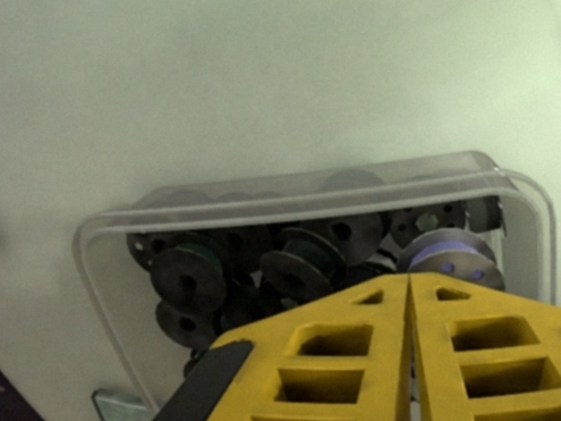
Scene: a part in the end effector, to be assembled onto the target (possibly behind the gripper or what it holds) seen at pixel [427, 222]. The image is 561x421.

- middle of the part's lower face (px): (446, 272)
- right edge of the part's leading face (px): (496, 262)
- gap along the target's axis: 33.8 mm
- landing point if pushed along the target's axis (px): (433, 199)
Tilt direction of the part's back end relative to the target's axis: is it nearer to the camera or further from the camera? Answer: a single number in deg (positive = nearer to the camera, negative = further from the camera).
1
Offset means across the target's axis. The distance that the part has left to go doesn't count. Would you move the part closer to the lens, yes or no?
No
